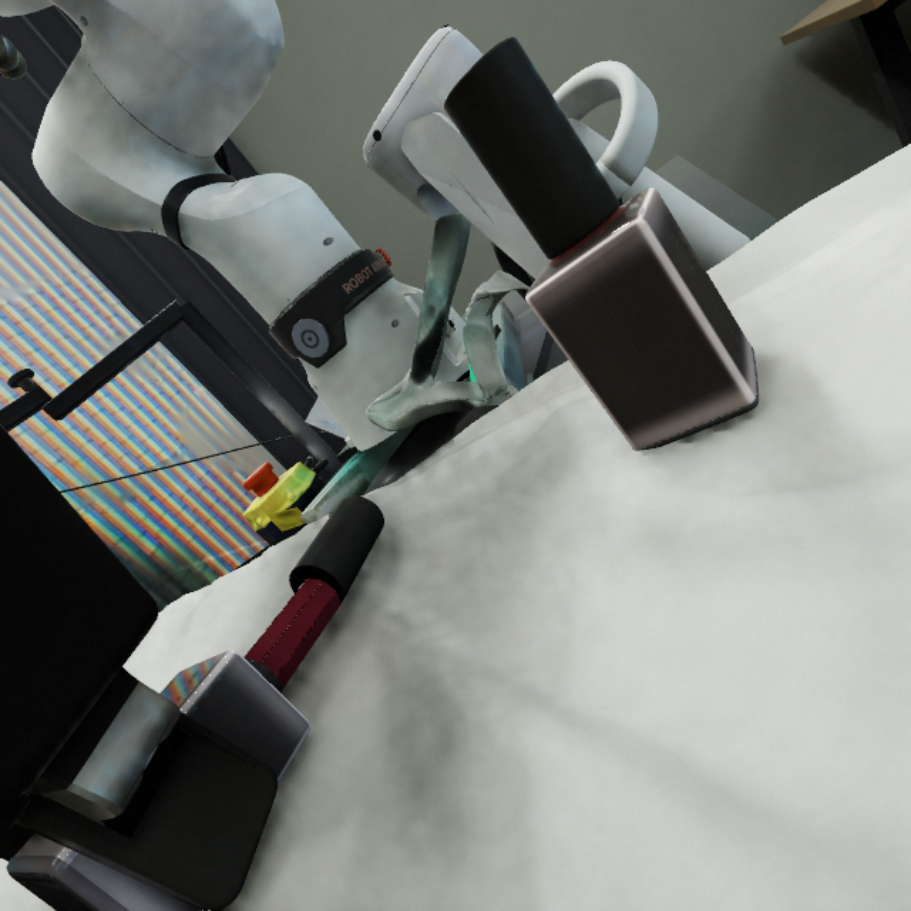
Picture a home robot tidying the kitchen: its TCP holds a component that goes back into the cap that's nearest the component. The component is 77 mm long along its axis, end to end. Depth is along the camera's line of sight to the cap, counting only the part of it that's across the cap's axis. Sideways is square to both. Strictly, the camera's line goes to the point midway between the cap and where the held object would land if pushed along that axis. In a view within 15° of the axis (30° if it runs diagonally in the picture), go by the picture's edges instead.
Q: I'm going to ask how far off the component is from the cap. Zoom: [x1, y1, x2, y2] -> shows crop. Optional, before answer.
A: [180, 470, 430, 720]
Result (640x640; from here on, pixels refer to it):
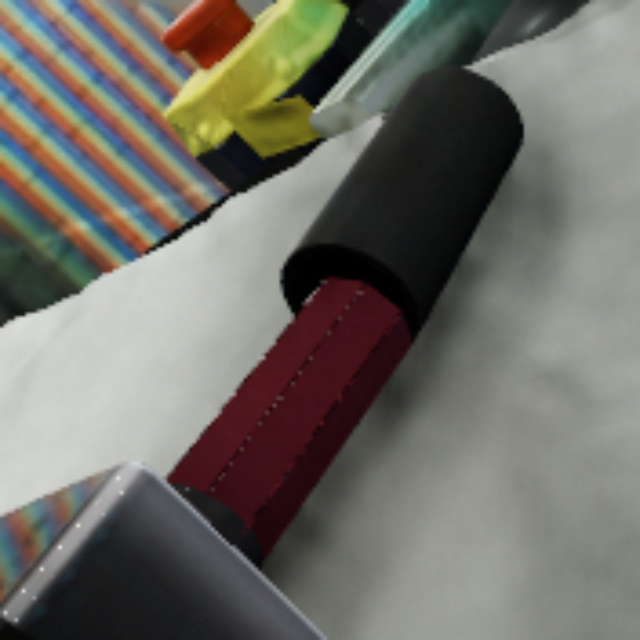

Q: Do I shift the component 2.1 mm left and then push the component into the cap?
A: Not yet. Tilt the component's rear end 5° right and 4° to the near side, pivoting on its leading end. Then make that move, and slide it straight in.

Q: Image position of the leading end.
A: x=361, y=320

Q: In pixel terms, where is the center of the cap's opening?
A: x=349, y=302

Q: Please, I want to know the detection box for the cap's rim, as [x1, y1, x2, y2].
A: [290, 253, 409, 349]

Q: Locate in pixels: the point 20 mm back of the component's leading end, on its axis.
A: x=255, y=463

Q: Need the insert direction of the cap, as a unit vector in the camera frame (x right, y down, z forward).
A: [0.22, -0.50, 0.84]

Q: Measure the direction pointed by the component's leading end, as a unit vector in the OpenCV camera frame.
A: [0.33, -0.50, 0.80]

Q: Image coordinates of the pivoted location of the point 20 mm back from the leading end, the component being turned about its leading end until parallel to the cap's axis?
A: x=273, y=465

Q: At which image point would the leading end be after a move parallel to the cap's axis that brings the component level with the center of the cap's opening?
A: x=367, y=310

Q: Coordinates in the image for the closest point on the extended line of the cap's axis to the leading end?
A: x=343, y=312
